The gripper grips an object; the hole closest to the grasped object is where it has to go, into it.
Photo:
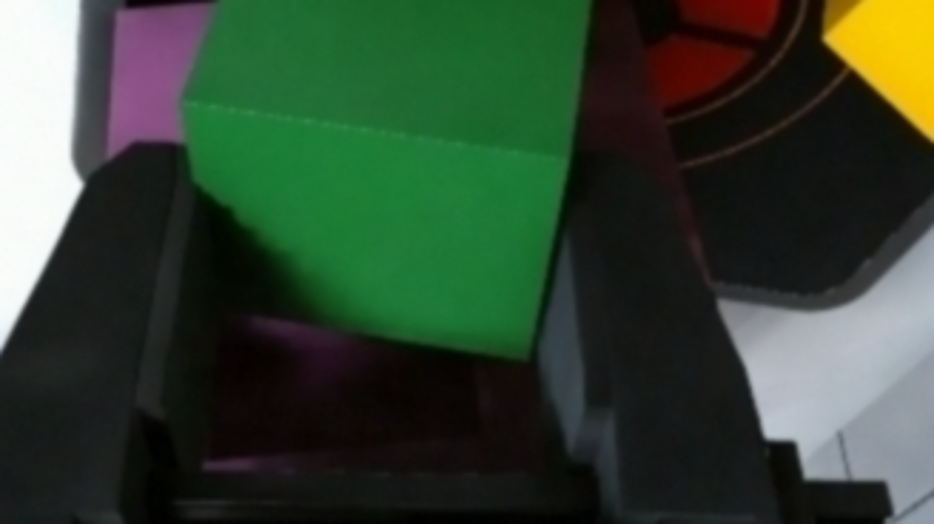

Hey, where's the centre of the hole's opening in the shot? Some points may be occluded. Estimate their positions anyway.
(331, 354)
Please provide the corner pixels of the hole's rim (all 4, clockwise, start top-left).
(184, 282), (467, 254), (494, 433), (181, 464)
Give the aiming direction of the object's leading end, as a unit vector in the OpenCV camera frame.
[-0.02, 0.57, 0.82]
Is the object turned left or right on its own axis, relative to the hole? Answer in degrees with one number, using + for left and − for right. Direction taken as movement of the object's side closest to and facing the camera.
15
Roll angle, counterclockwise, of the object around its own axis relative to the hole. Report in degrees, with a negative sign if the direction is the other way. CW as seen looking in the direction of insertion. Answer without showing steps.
-15
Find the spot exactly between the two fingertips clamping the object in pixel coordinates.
(381, 209)
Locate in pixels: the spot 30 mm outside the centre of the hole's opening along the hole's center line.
(309, 225)
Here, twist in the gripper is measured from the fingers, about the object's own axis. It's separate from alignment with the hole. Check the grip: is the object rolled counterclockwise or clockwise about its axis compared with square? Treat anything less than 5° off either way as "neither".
clockwise
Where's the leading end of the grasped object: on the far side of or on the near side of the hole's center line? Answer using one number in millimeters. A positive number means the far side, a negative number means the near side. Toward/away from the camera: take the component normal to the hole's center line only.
-2
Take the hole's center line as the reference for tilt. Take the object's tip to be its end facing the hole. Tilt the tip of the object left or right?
Right
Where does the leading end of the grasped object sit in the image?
(390, 250)
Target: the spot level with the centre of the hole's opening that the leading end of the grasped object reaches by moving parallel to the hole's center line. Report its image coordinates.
(399, 354)
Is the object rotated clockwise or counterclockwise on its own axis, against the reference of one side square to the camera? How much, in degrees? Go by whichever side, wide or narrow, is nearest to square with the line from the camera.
clockwise, 9°
